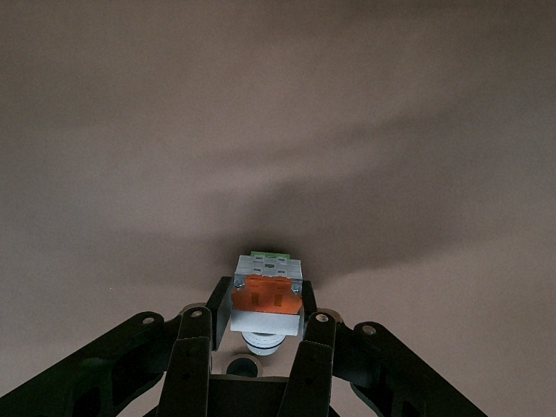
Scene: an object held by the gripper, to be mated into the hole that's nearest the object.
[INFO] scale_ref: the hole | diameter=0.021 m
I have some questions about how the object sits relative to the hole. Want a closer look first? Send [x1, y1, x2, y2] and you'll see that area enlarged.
[160, 227, 350, 417]
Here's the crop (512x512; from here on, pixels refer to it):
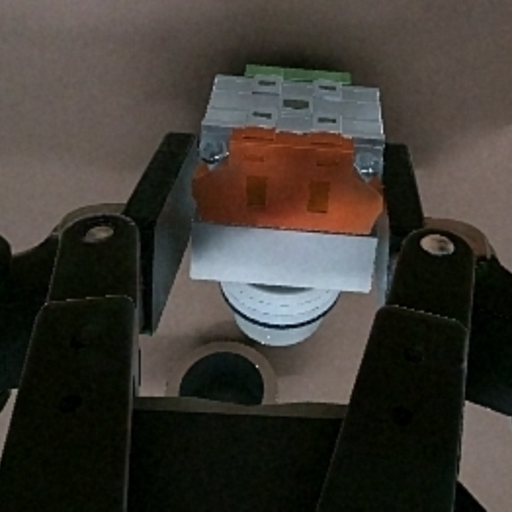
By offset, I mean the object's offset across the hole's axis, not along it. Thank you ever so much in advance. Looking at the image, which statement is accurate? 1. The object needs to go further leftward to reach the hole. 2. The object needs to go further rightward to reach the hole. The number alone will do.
1
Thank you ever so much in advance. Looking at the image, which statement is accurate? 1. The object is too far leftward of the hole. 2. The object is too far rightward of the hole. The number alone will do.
2
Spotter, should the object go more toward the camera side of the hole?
No
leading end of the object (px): (278, 306)
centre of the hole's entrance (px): (221, 390)
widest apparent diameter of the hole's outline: 87 px
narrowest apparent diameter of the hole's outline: 79 px
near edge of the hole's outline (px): (218, 433)
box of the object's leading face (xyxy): [232, 271, 323, 347]
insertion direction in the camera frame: [-0.07, 0.93, 0.36]
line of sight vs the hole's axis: 36.5°
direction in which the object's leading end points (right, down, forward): [-0.08, 0.93, 0.36]
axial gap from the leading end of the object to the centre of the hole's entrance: 32.4 mm
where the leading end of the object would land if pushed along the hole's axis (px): (271, 404)
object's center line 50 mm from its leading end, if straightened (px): (291, 125)
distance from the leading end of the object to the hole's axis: 13.0 mm
